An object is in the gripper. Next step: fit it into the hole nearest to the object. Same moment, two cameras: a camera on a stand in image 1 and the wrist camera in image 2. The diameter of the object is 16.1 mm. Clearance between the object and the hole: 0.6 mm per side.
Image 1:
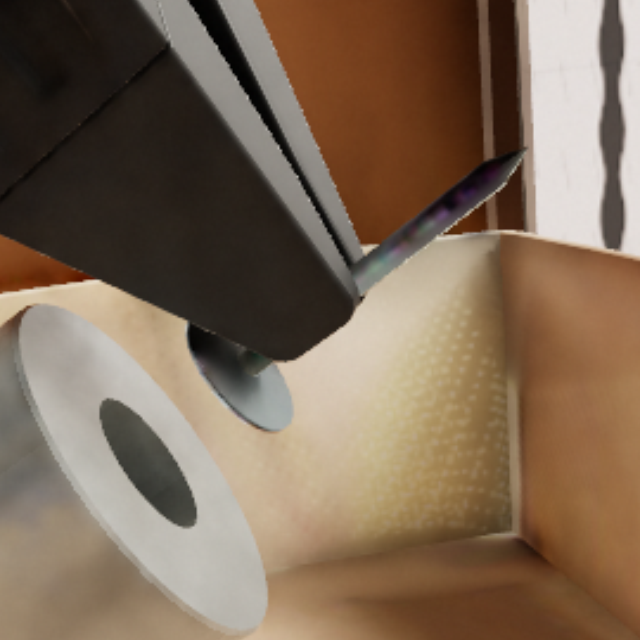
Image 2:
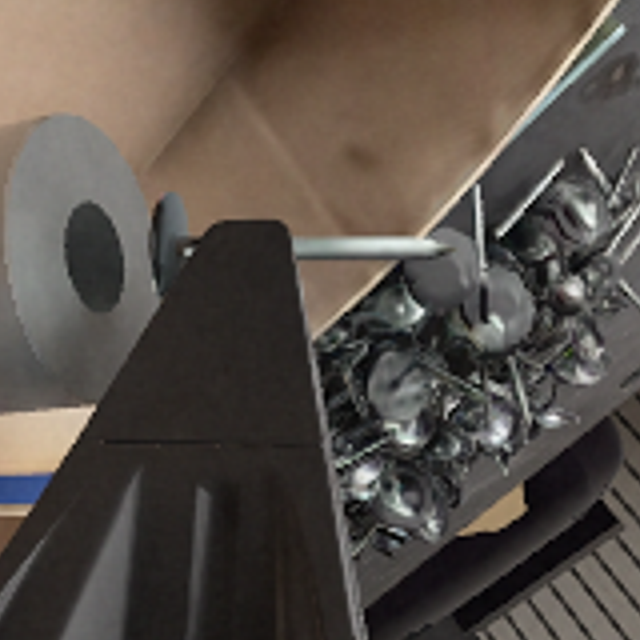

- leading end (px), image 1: x=231, y=377
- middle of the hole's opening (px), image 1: x=149, y=462
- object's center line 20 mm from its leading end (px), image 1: x=367, y=269
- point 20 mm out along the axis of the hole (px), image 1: x=293, y=359
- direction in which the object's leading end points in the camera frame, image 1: [-0.67, 0.53, 0.52]
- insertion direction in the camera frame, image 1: [-0.77, 0.55, 0.33]
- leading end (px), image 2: x=161, y=248
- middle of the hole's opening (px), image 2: x=96, y=257
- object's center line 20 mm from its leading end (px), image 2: x=302, y=248
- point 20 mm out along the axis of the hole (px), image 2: x=219, y=238
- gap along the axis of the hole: 12.5 mm
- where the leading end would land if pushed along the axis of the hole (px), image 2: x=84, y=260
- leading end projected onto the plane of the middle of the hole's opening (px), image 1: x=143, y=441
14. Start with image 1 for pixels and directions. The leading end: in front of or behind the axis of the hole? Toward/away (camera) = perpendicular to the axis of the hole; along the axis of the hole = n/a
behind
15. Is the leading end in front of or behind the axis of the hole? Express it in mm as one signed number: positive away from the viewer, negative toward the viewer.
2.8
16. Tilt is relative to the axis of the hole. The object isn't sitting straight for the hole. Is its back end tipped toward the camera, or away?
Toward
